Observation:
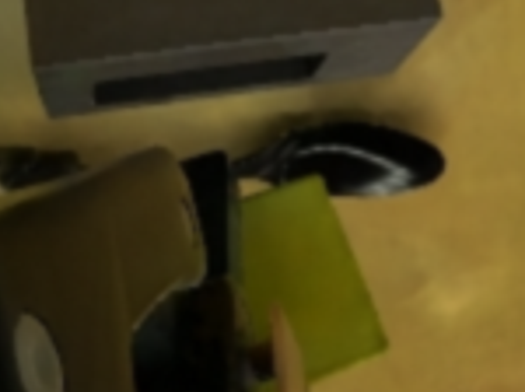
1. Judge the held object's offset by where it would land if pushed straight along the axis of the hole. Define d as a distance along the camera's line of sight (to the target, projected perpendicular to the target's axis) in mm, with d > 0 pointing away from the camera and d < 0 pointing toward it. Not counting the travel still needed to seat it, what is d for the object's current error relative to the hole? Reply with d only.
3.3
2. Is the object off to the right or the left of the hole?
It's off to the left.
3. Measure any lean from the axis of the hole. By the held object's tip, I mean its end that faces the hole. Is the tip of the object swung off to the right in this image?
No.
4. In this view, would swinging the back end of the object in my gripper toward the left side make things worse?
No
